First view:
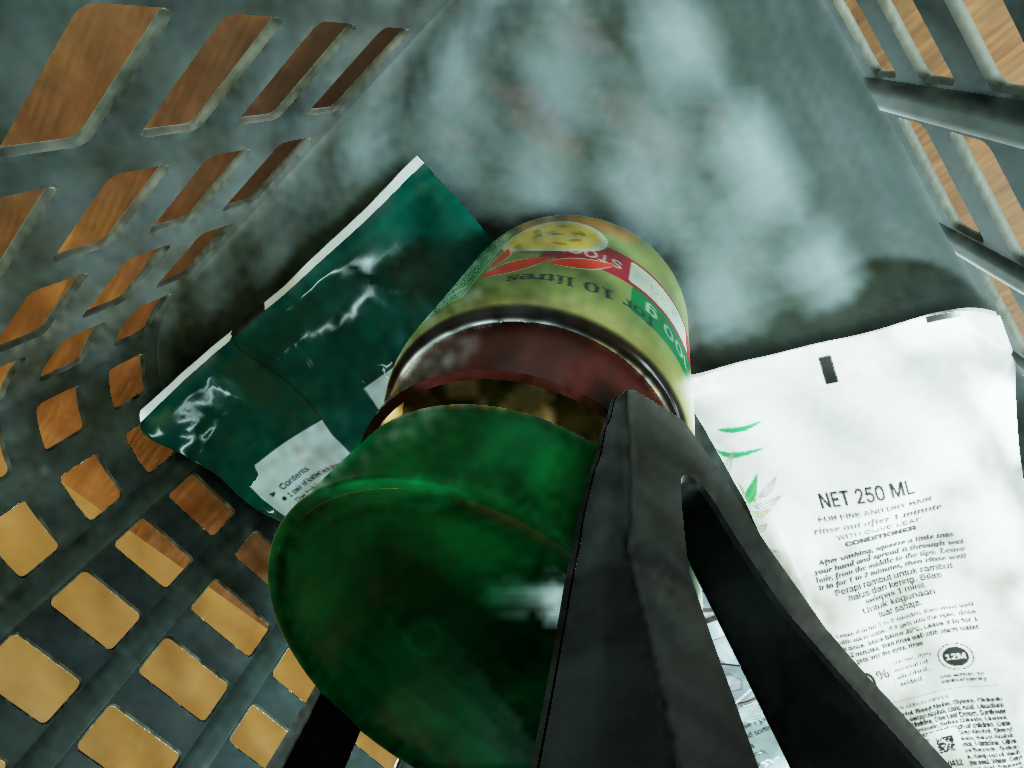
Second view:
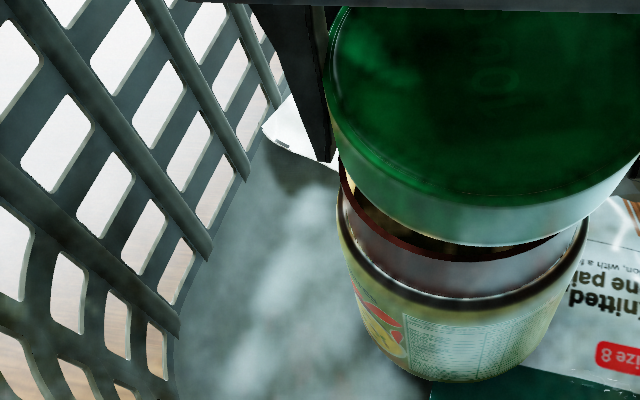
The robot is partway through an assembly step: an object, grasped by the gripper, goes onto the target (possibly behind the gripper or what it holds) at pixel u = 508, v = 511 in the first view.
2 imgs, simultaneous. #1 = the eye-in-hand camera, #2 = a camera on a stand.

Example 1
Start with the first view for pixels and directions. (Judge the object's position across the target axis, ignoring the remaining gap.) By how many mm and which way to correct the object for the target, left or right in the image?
2.6 mm left
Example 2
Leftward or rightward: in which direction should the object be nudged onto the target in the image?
Leftward
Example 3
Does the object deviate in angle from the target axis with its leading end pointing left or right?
Right
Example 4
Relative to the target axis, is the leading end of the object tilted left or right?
Right
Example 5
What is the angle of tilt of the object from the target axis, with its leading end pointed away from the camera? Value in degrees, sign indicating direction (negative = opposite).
+1
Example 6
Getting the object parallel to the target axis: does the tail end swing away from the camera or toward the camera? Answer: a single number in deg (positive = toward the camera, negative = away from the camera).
-1
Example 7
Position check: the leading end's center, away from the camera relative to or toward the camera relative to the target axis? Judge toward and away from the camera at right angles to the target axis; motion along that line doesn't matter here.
Away
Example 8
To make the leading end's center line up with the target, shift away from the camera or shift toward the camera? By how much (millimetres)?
Toward, 5.0 mm
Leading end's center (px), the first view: x=504, y=571
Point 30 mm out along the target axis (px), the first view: x=460, y=654
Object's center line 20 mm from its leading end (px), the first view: x=456, y=665
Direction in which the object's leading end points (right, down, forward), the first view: [0.34, -0.45, 0.83]
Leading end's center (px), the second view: x=478, y=111
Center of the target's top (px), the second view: x=461, y=152
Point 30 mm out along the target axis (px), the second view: x=467, y=56
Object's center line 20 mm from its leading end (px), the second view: x=488, y=53
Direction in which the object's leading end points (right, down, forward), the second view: [0.13, 0.44, 0.89]
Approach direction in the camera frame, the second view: [0.15, 0.56, 0.82]
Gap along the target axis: 9.1 mm
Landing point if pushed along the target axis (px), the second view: x=475, y=137
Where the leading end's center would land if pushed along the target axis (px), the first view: x=515, y=534
